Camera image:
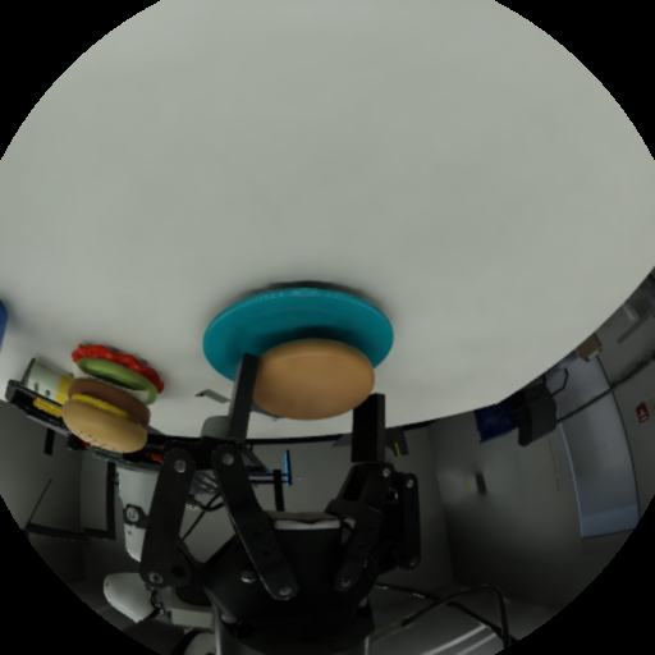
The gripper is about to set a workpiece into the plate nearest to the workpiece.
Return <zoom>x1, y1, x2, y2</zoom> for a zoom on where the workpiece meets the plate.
<zoom>130, 210, 500, 580</zoom>
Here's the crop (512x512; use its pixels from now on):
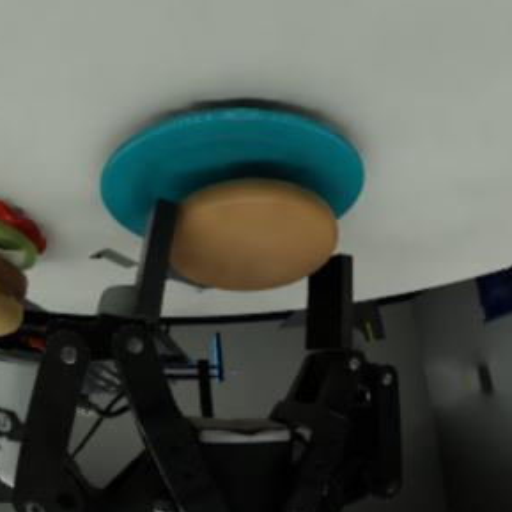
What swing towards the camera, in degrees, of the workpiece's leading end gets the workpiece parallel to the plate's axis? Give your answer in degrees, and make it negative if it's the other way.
11
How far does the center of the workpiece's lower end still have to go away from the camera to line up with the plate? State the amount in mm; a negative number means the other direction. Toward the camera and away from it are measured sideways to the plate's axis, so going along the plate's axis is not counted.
-7
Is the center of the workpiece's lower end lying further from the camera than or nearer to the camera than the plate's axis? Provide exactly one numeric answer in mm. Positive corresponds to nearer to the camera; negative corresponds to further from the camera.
-7
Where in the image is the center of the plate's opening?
(232, 205)
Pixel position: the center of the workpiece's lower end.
(250, 233)
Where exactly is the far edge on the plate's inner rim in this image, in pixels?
(238, 249)
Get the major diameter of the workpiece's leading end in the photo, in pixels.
166
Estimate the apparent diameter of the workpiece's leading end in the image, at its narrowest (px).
98
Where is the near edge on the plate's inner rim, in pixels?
(224, 125)
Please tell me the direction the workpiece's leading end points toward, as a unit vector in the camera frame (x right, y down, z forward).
[-0.10, -0.68, 0.72]
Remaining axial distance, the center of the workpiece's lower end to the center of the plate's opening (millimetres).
9 mm
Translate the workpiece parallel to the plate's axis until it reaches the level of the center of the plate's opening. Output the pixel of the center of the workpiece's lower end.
(248, 212)
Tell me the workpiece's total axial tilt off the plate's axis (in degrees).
12
